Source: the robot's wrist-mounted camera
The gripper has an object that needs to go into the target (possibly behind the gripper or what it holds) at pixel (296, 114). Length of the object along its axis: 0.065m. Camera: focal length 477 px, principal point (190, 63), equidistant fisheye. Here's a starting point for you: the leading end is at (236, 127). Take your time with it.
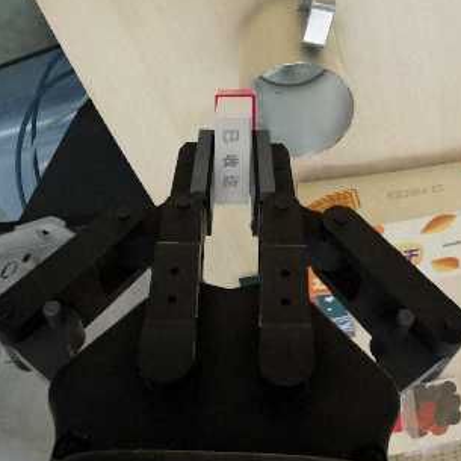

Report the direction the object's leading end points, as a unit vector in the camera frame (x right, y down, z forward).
[0.12, -0.06, 0.99]
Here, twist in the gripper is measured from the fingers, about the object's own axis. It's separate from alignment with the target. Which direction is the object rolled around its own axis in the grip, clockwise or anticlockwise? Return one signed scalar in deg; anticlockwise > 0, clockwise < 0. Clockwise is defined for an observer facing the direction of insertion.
0.9
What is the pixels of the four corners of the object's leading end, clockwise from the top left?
(217, 89), (254, 88), (254, 165), (218, 165)
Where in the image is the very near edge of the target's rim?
(298, 64)
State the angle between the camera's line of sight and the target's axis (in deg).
35.9 degrees
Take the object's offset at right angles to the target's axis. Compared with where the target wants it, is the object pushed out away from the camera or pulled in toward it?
Pulled in
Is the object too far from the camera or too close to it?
Too close to the camera, by 7.4 mm.
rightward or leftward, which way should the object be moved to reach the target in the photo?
rightward
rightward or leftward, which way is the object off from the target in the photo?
leftward
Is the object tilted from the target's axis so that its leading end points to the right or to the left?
left
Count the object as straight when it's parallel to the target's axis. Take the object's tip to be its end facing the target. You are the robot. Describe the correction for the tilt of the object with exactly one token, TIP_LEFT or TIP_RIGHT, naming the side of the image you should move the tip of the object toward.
TIP_RIGHT
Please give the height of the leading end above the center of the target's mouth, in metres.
0.0212 m
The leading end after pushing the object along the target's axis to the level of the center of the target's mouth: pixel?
(238, 103)
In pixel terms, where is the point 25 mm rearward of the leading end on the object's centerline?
(235, 138)
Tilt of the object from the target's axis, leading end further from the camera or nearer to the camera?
further
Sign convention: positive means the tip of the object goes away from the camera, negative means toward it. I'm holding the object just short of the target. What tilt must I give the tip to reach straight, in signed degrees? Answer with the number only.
-26.4
